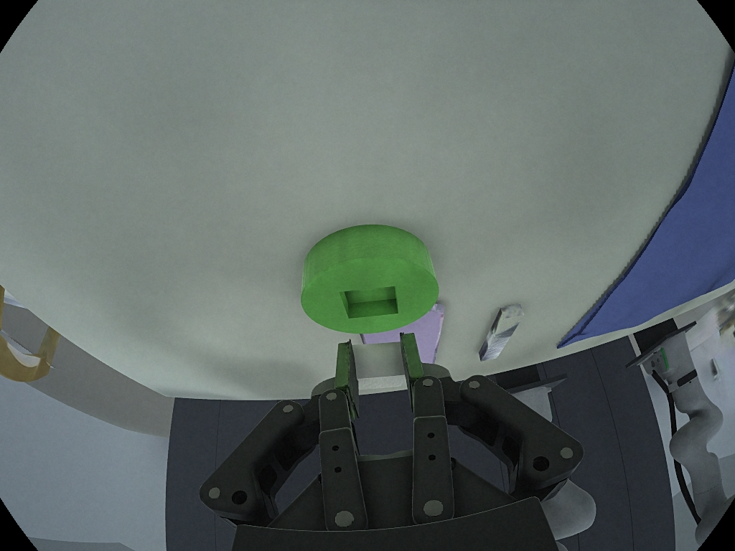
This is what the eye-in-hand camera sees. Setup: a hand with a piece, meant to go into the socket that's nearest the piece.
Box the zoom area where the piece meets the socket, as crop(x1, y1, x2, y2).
crop(290, 230, 450, 390)
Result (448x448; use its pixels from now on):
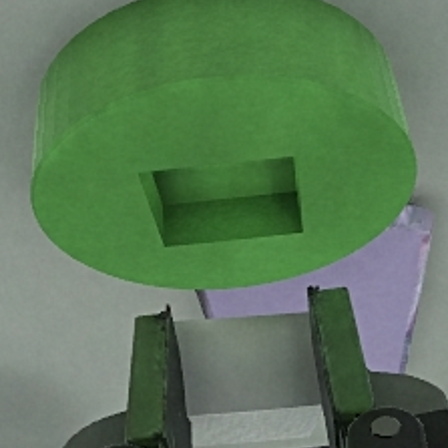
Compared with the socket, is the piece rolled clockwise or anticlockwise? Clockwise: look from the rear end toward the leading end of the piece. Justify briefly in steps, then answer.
Across its leading end, its midline runs from (171, 344) to (304, 334)
Matched to the socket, that would run from (171, 347) to (305, 331)
So it's rolled about 8° clockwise
Final answer: Clockwise
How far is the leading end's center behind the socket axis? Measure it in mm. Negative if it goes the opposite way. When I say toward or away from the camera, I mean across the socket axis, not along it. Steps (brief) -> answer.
Leading end at (238, 339), socket at (226, 205)
Gap along the axis ≈ 29.5 mm
Pushed straight in, it lands at (227, 225)
Its miss has a component of 20.5 px away from the viewer
Scale that way ≈ 2.21 px/mm
Offset = 20.5 / 2.21 = 9.3 mm
Final answer: 9.3
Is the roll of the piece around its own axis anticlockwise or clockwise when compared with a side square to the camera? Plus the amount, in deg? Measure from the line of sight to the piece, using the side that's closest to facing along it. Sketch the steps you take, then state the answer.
Across its leading end, its midline runs from (171, 344) to (304, 334)
Square to the camera, that would run from (171, 346) to (305, 331)
So it's rolled about 7° clockwise
Final answer: 7° clockwise
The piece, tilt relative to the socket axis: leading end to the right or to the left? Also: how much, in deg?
1° left
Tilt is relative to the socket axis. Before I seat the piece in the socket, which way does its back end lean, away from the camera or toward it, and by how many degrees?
Away from the camera, by 3 degrees.
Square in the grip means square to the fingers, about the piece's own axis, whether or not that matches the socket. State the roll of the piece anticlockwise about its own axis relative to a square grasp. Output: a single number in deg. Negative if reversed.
-10
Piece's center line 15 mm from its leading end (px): (246, 404)
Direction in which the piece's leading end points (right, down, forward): [-0.10, -0.82, 0.57]
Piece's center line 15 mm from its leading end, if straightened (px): (244, 403)
